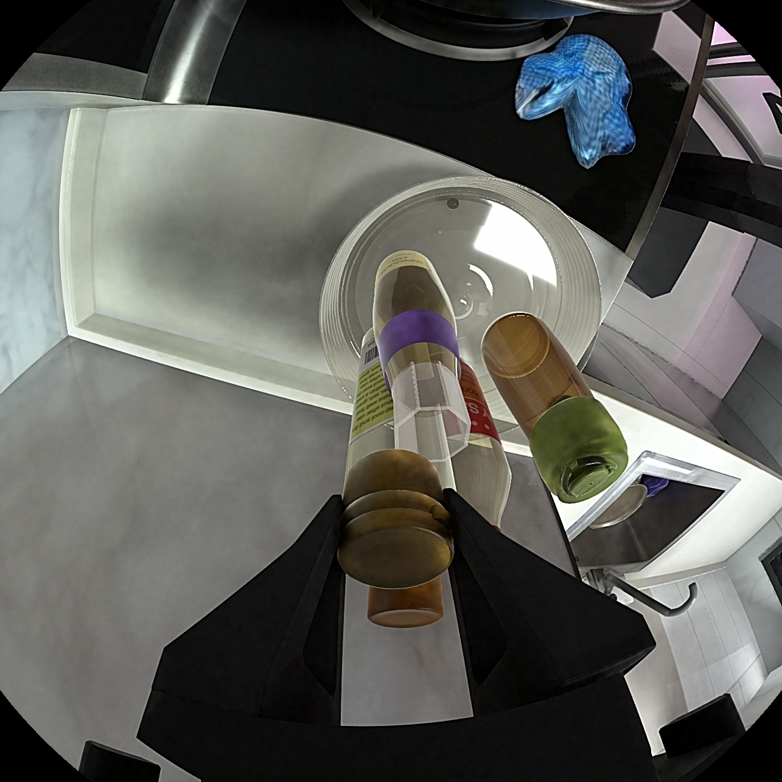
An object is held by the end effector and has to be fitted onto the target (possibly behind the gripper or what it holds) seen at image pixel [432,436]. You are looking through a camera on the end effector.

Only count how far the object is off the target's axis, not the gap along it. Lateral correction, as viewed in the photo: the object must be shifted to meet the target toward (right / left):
Right

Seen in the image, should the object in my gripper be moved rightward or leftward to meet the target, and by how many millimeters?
Rightward, 15 mm

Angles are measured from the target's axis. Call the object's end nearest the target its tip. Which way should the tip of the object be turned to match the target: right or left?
Right

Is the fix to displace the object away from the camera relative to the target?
No

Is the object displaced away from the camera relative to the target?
Yes

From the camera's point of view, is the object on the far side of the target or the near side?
The far side

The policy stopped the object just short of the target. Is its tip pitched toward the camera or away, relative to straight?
Its tip is pitched away from the camera.

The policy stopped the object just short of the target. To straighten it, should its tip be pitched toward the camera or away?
Its tip should be pitched toward the camera.

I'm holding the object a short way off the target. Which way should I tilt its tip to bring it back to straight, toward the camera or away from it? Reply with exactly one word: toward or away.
toward
